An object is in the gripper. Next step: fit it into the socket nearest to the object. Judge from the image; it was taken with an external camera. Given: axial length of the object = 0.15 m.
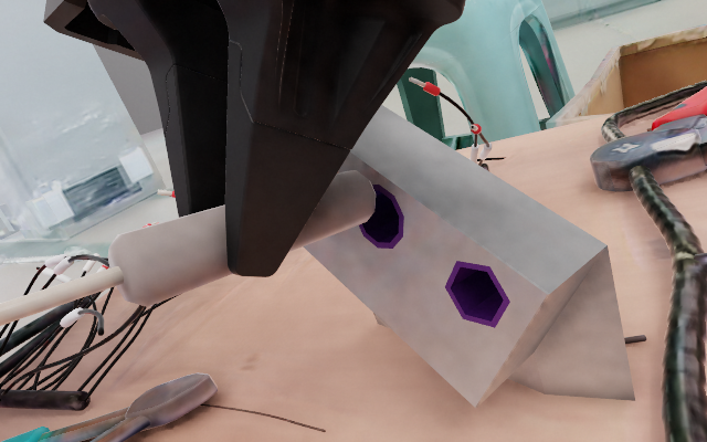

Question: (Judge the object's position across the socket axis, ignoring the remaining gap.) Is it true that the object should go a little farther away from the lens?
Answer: Yes
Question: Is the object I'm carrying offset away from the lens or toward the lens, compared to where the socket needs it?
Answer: It's offset toward the lens.
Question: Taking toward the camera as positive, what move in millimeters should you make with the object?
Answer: -3 mm
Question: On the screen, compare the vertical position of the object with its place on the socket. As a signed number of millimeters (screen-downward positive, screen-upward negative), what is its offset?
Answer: -9 mm
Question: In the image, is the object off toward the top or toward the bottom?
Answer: Top
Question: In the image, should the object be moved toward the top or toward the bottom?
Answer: Bottom
